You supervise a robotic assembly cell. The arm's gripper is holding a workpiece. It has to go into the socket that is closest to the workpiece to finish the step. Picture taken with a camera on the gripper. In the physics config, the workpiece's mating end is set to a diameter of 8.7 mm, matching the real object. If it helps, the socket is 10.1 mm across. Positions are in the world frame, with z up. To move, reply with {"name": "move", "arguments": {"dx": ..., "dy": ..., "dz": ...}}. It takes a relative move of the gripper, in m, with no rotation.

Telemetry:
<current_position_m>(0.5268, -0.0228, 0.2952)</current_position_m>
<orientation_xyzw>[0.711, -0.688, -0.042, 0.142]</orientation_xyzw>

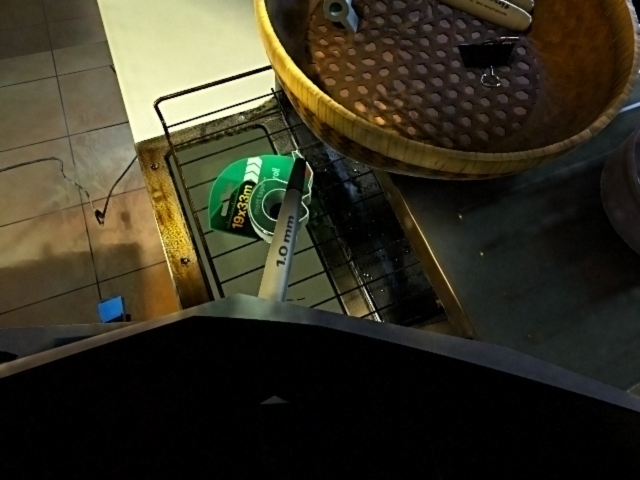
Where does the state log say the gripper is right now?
(0.5268, -0.0228, 0.2952)
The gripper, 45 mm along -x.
{"name": "move", "arguments": {"dx": -0.0450, "dy": 0.0000, "dz": 0.0000}}
